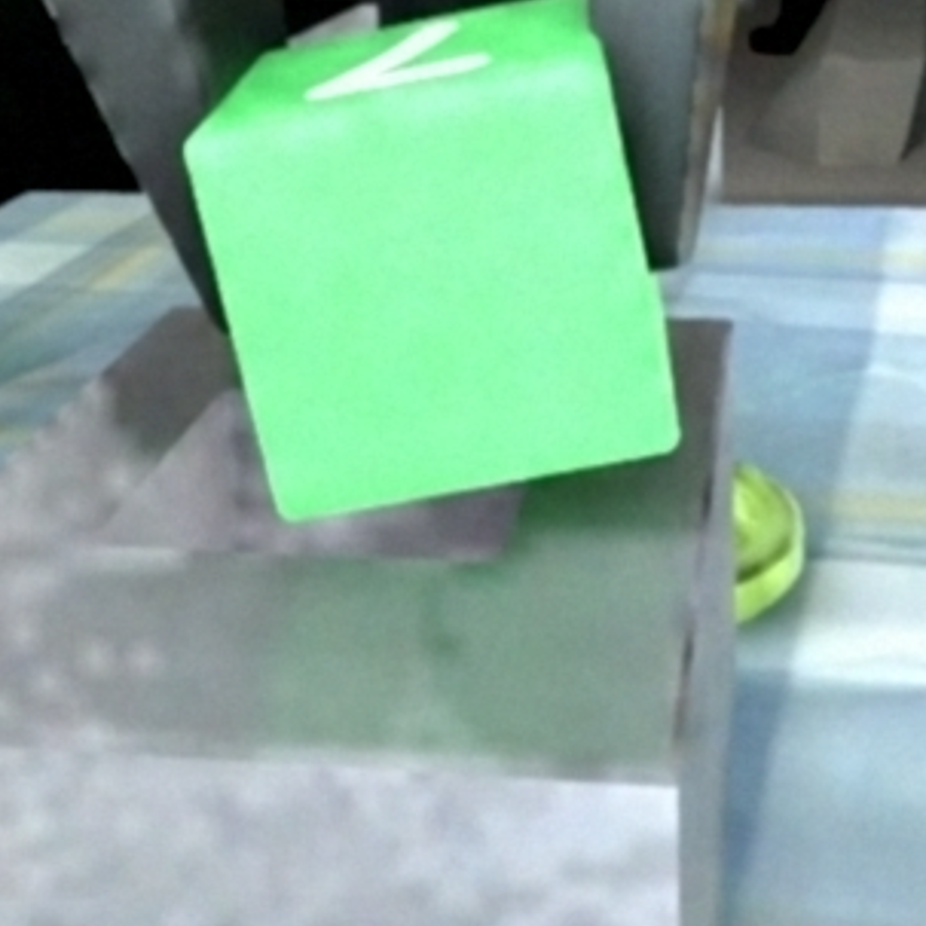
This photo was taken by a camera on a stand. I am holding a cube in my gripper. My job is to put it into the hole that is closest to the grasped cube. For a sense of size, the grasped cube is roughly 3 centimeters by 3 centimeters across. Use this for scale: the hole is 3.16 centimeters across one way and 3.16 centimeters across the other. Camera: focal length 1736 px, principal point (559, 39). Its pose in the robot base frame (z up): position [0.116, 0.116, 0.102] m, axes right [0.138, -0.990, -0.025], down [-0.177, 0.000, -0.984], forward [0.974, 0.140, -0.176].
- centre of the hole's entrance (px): (344, 465)
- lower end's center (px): (490, 407)
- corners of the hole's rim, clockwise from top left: (224, 389), (559, 398), (499, 562), (87, 545)
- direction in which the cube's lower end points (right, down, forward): [0.20, 0.96, 0.19]
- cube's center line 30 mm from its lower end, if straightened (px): (477, 45)
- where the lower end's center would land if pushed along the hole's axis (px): (492, 473)
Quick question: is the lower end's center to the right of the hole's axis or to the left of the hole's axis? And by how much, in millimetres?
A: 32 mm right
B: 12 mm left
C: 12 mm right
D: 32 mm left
C
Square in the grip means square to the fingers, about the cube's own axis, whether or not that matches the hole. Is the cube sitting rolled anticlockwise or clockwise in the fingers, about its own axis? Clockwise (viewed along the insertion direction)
anticlockwise
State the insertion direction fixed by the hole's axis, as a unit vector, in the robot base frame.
[0.00, 0.00, -1.00]
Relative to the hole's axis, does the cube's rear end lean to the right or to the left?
left
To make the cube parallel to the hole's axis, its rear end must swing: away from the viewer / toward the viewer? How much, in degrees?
0°
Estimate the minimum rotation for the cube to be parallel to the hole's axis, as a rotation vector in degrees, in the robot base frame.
[10, 3, 0]
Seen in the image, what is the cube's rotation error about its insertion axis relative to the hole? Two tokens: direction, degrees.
anticlockwise 7
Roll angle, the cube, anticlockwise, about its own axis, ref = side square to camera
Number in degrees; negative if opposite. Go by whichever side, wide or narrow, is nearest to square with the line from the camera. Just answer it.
-8
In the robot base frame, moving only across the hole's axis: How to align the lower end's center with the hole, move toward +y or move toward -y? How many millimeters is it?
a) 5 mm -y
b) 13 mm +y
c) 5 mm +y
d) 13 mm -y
b
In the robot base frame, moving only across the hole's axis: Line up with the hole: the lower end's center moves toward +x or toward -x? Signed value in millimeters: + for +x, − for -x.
0
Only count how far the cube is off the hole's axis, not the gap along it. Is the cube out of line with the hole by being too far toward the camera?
Yes
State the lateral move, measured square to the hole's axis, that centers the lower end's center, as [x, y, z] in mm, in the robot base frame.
[0.5, 12.6, 0.0]
